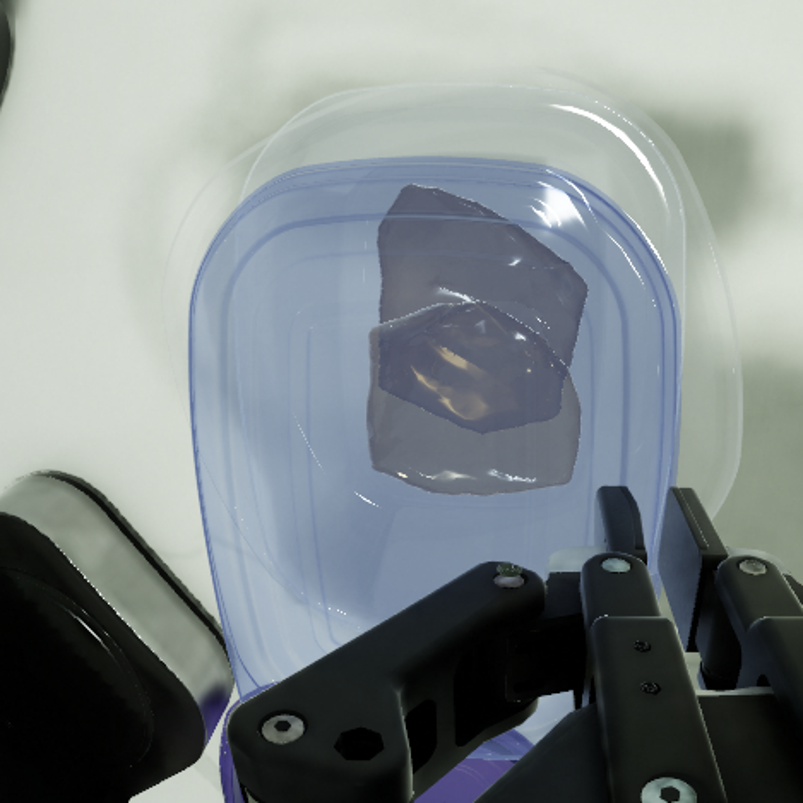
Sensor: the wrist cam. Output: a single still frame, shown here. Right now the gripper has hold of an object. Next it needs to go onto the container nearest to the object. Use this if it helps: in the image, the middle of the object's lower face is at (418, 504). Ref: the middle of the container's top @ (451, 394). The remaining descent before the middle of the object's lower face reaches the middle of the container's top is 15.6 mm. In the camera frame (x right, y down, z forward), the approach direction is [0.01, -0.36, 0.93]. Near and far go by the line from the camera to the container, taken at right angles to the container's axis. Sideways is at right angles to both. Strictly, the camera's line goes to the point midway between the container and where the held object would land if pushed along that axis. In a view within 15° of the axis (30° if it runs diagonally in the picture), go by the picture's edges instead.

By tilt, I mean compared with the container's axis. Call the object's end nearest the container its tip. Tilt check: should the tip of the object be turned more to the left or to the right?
left
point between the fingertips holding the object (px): (642, 524)
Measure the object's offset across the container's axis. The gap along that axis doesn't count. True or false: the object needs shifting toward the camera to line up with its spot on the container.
True
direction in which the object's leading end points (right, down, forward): [0.08, -0.33, 0.94]
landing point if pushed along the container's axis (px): (427, 478)
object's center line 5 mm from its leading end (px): (414, 512)
